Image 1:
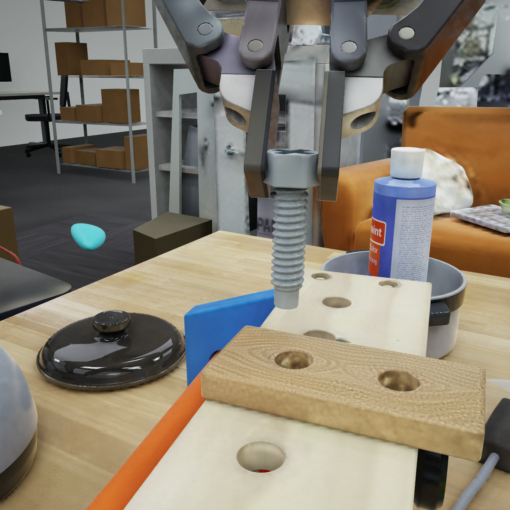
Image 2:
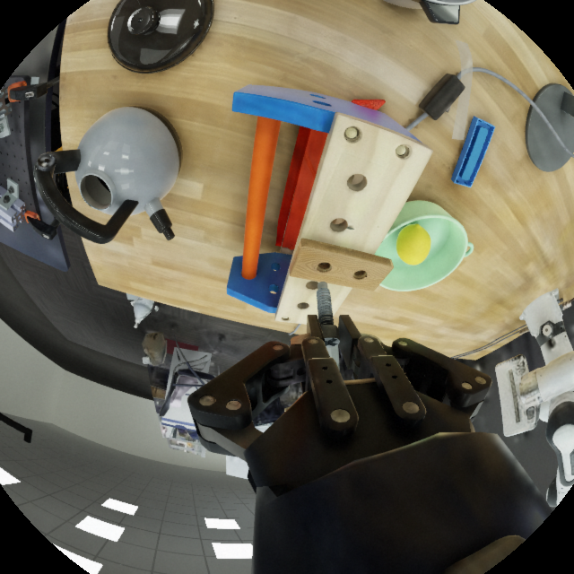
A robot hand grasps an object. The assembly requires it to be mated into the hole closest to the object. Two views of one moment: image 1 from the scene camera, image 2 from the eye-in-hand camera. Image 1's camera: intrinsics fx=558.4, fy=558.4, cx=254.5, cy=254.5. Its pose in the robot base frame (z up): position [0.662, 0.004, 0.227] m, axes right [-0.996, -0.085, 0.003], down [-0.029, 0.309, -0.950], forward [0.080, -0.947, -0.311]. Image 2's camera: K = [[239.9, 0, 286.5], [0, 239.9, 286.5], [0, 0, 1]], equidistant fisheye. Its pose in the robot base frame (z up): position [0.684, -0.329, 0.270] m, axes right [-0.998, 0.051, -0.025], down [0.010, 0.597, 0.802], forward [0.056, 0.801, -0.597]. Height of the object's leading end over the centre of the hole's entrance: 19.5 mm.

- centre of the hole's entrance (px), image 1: (293, 358)
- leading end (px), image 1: (286, 305)
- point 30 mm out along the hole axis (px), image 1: (295, 278)
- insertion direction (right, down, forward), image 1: [0.00, 0.95, 0.31]
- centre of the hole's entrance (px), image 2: (324, 267)
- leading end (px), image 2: (322, 284)
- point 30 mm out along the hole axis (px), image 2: (326, 296)
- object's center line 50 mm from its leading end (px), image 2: (327, 340)
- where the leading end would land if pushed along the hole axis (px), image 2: (320, 266)
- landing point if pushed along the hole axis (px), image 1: (285, 356)

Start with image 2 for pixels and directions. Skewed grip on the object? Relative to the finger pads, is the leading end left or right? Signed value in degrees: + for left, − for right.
0

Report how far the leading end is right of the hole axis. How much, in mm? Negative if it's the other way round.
-3

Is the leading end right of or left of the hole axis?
left

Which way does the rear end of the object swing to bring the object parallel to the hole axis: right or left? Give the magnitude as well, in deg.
left, 1°

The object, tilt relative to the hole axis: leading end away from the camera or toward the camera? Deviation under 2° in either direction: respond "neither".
neither

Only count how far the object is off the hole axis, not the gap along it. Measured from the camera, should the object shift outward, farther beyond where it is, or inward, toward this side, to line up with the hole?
Outward

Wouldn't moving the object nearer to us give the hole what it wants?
No

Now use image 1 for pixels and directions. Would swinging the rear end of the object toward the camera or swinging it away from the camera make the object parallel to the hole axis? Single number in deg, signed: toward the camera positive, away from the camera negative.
1

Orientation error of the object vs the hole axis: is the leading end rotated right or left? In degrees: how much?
left, 1°

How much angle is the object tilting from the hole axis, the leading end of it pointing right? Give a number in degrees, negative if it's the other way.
-1
